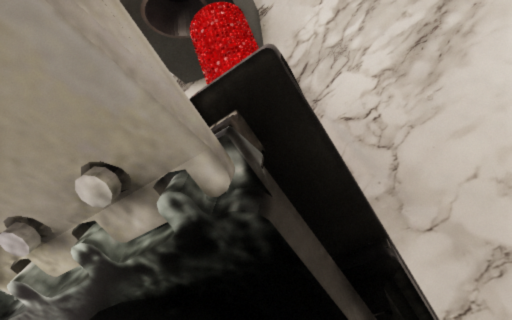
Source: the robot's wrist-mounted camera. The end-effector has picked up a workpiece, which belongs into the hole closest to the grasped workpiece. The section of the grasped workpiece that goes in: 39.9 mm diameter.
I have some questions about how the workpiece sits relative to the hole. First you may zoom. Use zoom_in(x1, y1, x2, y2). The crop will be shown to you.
zoom_in(70, 0, 330, 260)
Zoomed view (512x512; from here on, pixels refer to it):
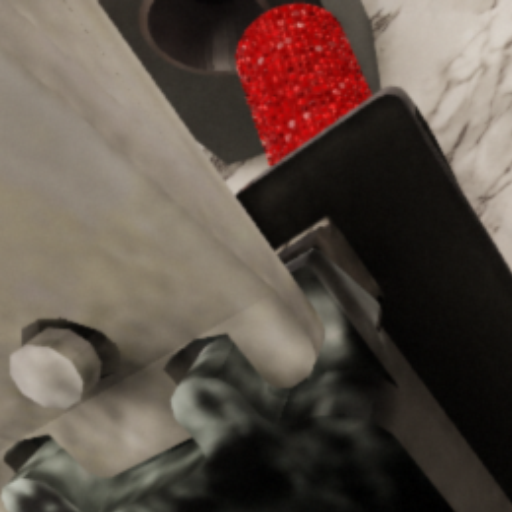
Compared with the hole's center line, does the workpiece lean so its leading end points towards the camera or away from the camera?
away
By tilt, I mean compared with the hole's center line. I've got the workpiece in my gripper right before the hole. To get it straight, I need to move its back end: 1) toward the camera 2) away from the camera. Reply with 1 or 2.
2
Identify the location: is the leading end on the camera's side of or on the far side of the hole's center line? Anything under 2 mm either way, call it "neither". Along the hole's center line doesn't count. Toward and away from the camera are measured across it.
camera's side
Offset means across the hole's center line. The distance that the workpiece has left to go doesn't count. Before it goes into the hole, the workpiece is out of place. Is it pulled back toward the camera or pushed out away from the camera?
Pulled back
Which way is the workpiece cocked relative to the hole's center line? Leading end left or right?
left
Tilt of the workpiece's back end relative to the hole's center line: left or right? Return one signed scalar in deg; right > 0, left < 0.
12
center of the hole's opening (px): (211, 30)
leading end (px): (288, 48)
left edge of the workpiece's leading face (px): (234, 57)
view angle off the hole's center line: 49 degrees
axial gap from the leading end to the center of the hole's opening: 11.9 mm
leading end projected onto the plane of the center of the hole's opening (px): (285, 19)
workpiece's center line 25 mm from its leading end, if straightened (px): (295, 111)
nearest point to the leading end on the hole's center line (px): (213, 59)
